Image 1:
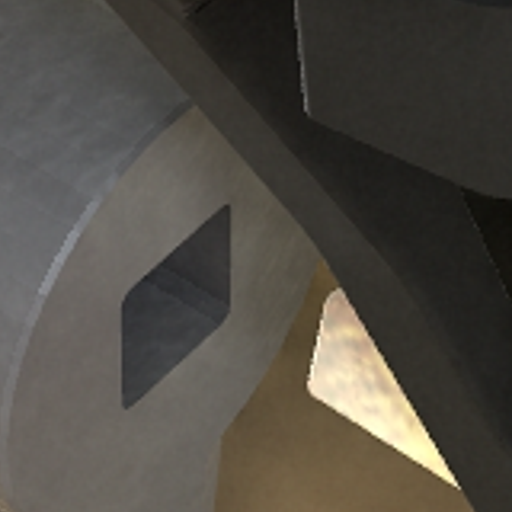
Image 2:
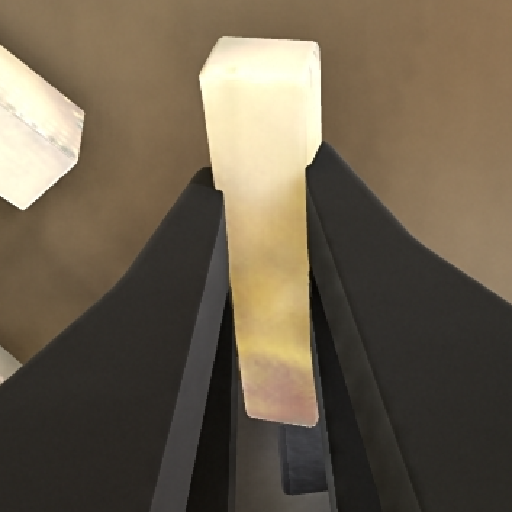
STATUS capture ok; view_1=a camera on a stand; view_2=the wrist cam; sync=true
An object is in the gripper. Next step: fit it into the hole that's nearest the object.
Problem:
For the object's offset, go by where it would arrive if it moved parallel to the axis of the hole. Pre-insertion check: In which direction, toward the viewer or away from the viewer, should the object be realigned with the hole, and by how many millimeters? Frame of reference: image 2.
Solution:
Away from the viewer, 3.1 mm
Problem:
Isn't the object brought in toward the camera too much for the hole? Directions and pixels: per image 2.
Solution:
Yes
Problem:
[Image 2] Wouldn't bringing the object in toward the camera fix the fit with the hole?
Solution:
No
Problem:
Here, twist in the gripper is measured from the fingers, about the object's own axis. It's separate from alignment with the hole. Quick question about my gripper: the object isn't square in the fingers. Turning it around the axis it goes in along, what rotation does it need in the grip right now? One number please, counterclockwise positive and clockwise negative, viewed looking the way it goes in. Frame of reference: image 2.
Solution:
11°
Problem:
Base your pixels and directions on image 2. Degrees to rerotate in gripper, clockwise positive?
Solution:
-11°
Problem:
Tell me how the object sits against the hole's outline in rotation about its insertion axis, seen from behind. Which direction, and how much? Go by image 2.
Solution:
Clockwise, 13 degrees
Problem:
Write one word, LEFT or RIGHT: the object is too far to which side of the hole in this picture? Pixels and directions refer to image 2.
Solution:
LEFT
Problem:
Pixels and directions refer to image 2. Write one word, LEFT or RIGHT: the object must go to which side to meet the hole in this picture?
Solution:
RIGHT
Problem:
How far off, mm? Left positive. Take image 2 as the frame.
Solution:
4.8 mm
